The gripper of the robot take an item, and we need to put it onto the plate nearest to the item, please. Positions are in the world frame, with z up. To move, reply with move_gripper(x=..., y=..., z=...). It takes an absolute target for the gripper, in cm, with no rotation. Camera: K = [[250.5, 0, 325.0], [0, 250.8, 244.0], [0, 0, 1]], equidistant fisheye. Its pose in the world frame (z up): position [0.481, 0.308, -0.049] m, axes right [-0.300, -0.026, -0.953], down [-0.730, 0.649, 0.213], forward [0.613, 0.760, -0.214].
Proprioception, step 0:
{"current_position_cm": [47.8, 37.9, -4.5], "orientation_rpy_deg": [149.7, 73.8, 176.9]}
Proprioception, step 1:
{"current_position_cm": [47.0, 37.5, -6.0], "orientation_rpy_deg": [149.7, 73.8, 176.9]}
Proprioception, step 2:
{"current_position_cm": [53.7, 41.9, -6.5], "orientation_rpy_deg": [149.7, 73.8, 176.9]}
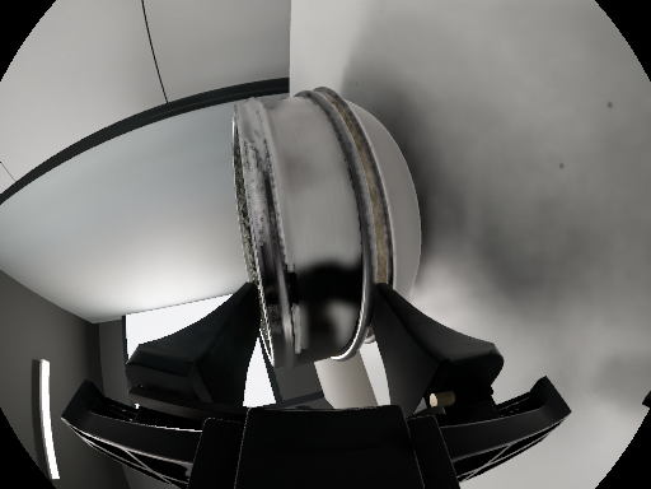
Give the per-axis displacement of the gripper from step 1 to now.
[6.7, 4.4, -0.5]
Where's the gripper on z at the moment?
-6.5
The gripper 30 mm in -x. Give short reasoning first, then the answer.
Now at [53.7, 41.9, -6.5]
Move by [-3.0, 0.0, 0.0]
x: 53.7 - 3.0 = 50.7
y: 41.9 + 0.0 = 41.9
z: -6.5 + 0.0 = -6.5
So: move_gripper(x=50.7, y=41.9, z=-6.5)
